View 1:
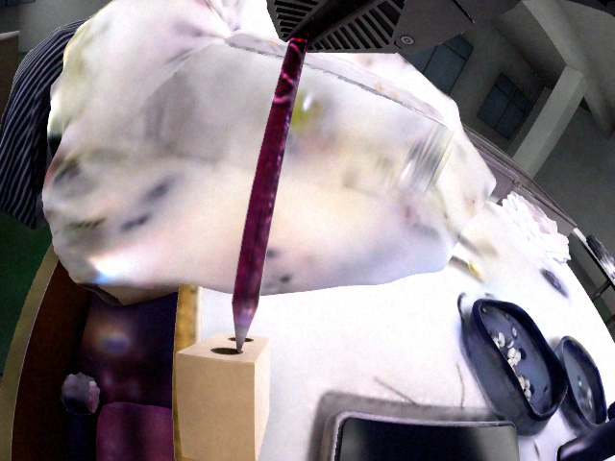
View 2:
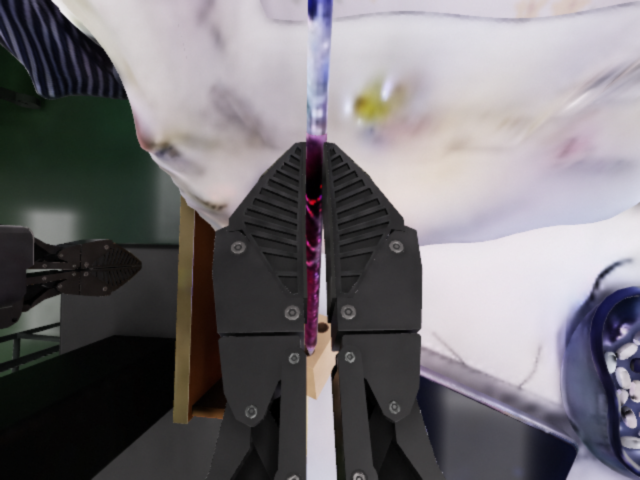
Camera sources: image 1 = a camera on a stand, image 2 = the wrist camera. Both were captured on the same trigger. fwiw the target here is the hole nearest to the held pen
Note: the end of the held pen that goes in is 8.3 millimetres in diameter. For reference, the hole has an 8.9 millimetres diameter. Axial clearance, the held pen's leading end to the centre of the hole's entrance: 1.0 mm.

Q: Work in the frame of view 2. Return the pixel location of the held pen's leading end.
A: (310, 355)
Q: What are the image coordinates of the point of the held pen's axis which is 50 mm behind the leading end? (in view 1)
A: (263, 194)
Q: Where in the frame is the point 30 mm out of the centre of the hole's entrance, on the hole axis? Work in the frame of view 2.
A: (303, 320)
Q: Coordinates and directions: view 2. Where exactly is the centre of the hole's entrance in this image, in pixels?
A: (307, 350)
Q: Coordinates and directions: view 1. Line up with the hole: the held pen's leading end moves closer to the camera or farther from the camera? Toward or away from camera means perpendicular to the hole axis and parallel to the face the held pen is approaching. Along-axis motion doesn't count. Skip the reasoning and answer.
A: farther
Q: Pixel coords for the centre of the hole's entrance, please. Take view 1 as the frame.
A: (226, 351)
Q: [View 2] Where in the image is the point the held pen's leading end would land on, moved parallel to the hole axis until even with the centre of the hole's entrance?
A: (310, 356)
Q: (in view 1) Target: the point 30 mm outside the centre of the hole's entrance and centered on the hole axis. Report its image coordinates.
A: (231, 258)
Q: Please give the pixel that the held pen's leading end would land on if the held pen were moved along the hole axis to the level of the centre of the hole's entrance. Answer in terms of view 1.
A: (238, 354)
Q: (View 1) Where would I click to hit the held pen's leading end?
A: (238, 351)
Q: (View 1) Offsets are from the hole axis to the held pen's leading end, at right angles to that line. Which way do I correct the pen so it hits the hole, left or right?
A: left
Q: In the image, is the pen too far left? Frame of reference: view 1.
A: No
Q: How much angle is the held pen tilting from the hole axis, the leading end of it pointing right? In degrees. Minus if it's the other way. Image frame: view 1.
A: -6
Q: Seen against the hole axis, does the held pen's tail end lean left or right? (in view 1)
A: right
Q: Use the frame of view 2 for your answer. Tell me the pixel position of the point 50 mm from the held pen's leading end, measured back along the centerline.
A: (311, 305)
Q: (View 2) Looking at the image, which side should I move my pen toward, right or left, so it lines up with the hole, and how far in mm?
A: Left, 2 mm
